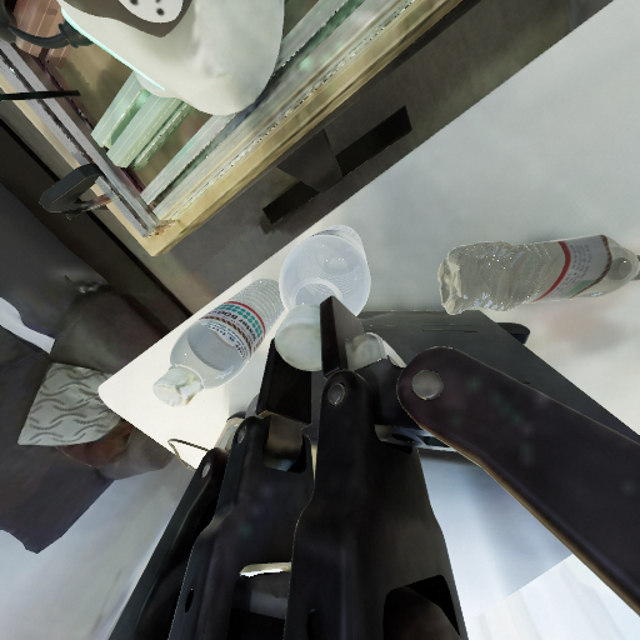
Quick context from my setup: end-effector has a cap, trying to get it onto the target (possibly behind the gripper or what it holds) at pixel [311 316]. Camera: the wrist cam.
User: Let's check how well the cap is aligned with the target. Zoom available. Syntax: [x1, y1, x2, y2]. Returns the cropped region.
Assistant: [250, 240, 380, 370]
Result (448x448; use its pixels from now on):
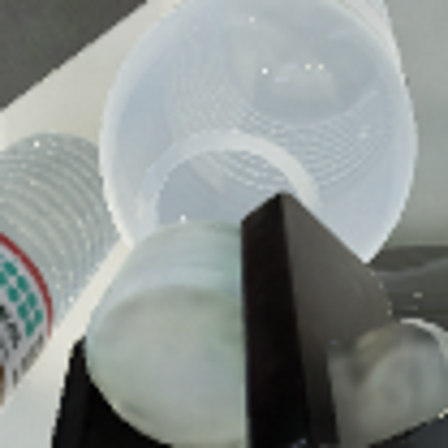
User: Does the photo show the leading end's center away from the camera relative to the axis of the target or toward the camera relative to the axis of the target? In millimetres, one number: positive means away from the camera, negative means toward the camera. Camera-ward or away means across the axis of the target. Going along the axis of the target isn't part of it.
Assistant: +3
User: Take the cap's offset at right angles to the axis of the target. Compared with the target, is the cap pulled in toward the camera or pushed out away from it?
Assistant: Pushed out
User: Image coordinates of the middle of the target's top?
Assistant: (213, 262)
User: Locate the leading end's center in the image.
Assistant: (212, 310)
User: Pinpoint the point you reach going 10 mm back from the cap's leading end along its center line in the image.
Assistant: (197, 353)
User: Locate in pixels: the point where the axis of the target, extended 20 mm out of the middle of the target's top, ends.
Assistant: (181, 341)
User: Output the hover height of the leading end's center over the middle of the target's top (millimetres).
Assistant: 7
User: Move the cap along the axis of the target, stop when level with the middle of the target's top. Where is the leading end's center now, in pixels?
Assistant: (221, 286)
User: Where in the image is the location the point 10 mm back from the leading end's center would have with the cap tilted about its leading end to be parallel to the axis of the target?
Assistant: (197, 352)
